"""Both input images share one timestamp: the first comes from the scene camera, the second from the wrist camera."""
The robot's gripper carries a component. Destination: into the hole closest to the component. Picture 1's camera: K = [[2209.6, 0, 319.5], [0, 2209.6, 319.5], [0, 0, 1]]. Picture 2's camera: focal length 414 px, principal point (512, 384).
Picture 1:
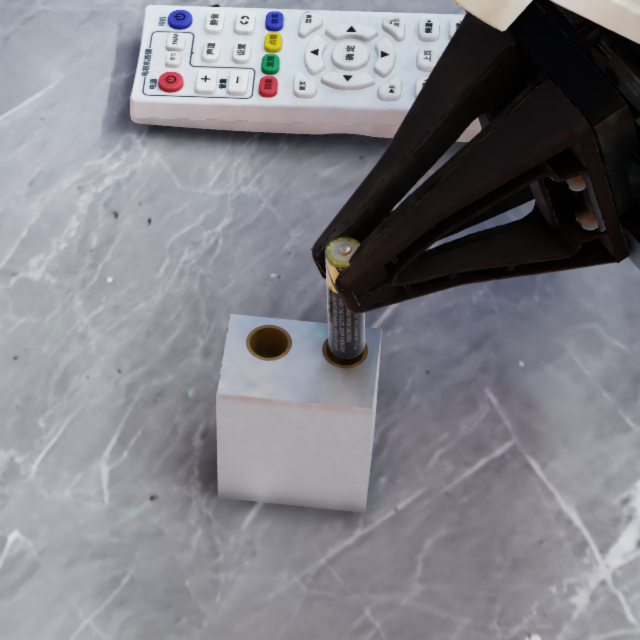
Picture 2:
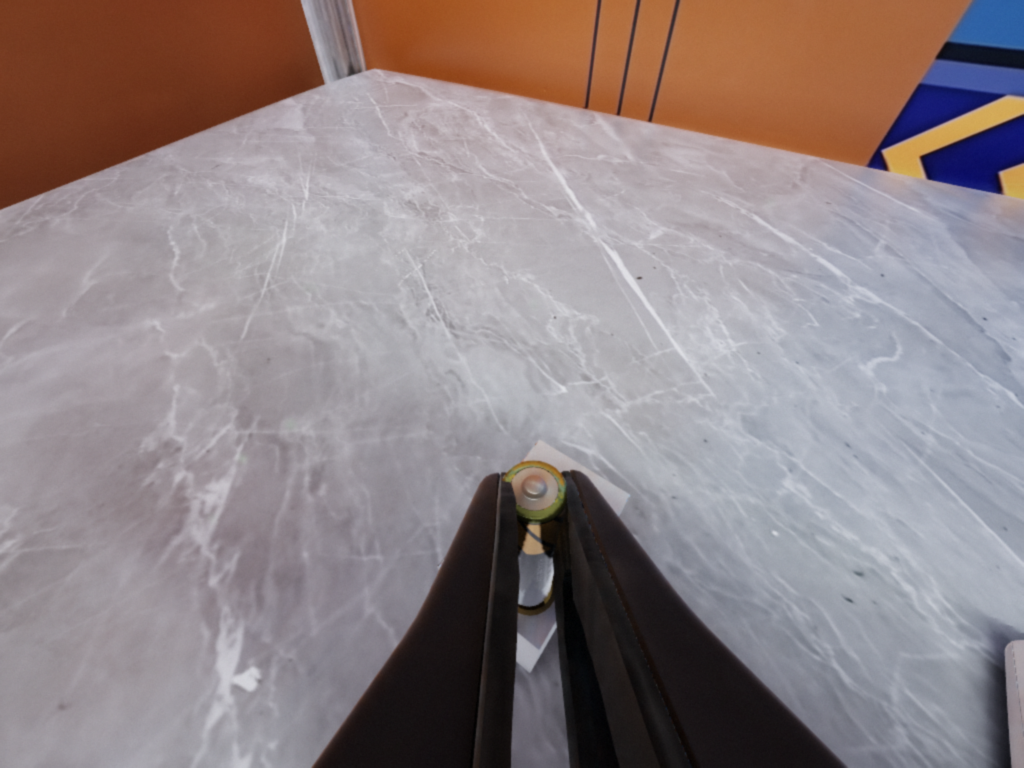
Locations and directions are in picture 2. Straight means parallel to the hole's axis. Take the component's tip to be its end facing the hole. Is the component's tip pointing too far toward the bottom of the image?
Yes
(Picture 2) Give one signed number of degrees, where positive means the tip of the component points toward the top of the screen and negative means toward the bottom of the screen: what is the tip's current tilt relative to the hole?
-4
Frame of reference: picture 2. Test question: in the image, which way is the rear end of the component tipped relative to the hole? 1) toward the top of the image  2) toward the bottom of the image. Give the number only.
1
